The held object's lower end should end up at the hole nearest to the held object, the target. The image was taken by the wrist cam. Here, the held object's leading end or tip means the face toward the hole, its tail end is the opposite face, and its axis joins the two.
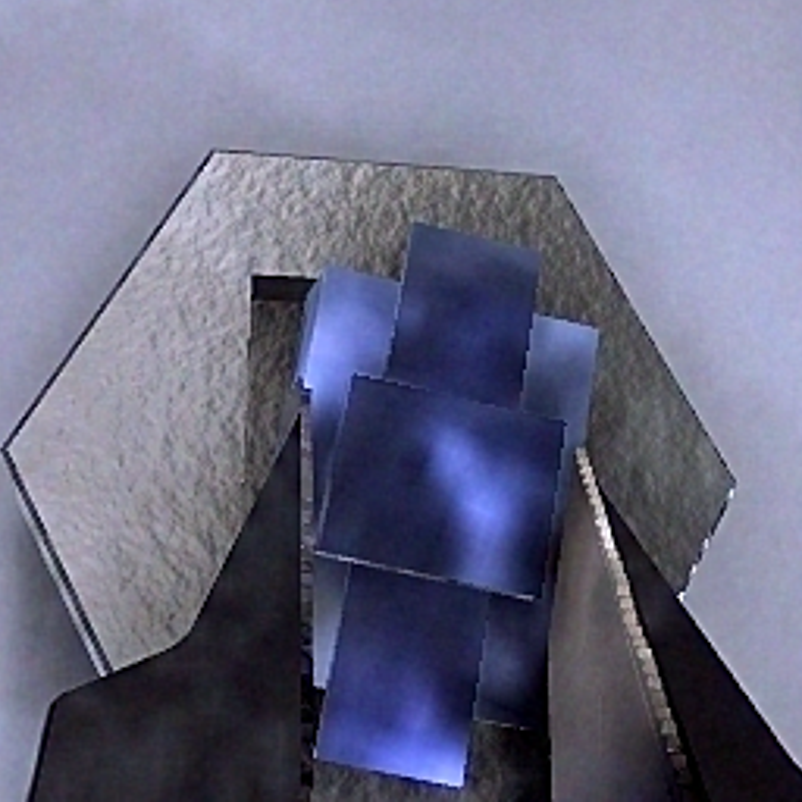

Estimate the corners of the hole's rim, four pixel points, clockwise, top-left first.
(251, 273), (517, 290), (524, 670), (234, 662)

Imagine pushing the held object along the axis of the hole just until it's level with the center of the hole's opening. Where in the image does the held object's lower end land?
(398, 505)

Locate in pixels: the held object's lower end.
(402, 503)

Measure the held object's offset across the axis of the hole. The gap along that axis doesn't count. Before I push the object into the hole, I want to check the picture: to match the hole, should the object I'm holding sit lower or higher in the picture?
higher

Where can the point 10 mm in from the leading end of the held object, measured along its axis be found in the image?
(436, 488)

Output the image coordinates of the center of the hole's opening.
(384, 466)

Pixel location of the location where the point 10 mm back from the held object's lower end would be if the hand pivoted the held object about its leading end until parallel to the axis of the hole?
(434, 484)

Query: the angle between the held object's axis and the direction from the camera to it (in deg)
14°

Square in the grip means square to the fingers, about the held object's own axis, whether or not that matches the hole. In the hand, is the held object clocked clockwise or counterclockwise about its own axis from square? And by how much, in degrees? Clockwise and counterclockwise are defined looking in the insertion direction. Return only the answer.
0°

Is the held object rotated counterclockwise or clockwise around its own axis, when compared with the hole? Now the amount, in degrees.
clockwise, 9°

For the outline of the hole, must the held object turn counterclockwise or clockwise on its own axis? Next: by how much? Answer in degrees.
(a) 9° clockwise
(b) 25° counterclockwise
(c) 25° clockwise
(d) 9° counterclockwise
d

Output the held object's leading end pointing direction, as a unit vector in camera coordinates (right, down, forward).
[-0.18, 0.30, 0.94]

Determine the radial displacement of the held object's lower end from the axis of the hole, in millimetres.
2.9 mm
